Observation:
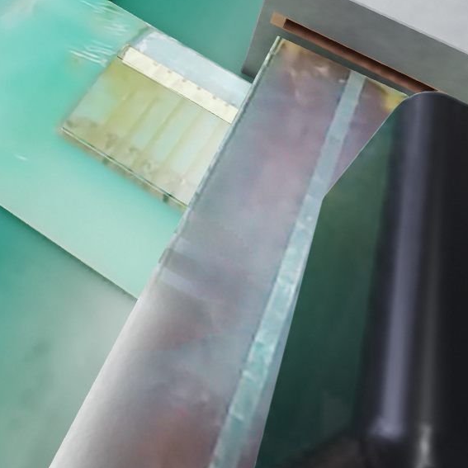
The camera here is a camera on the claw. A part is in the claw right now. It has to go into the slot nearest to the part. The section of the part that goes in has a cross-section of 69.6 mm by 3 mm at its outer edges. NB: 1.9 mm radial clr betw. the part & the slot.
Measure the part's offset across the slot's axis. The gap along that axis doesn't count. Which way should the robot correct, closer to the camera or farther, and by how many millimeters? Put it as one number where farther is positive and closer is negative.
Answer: -6.4 mm

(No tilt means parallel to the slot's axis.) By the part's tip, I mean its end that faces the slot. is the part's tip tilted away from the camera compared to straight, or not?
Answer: yes

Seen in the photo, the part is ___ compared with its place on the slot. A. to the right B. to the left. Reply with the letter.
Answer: B

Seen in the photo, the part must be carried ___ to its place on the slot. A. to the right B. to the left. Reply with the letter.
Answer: A

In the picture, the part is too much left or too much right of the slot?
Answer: Too much left

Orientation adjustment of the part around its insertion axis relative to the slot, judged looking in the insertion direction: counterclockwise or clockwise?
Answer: counterclockwise

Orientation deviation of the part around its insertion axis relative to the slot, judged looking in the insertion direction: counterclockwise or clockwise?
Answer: clockwise

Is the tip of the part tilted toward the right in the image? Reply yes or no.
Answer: no
